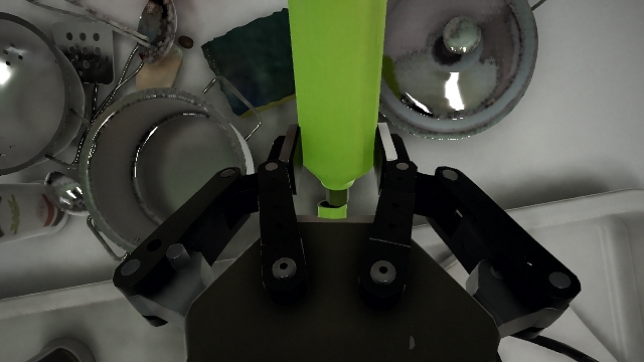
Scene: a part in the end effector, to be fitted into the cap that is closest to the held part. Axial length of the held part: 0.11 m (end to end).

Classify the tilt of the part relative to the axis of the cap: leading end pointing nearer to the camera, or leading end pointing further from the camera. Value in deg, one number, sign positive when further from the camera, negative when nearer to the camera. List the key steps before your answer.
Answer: If it were straight, the part would be seen about 72° from end-on
It's seen about 52° from end-on
Its back end leans 72 - 52 = 20° nearer to the camera, so its leading end points further from the camera
Answer: 20
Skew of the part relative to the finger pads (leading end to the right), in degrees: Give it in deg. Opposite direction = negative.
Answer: 0
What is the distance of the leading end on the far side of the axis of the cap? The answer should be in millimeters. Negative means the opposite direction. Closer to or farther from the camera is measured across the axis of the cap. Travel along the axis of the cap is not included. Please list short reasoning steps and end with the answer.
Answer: Leading end at (337, 199), cap at (332, 203)
Gap along the axis ≈ 4.3 mm
Pushed straight in, it lands at (337, 205)
Its miss has a component of 1.6 px nearer to the camera
Scale that way ≈ 0.5 px/mm
Offset = 1.6 / 0.5 = 3.2 mm
Answer: -3.2
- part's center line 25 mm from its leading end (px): (337, 165)
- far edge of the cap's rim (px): (332, 200)
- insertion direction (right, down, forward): [0.02, 0.97, 0.24]
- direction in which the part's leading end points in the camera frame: [0.04, 0.82, 0.57]
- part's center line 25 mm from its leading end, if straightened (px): (337, 160)
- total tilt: 21°
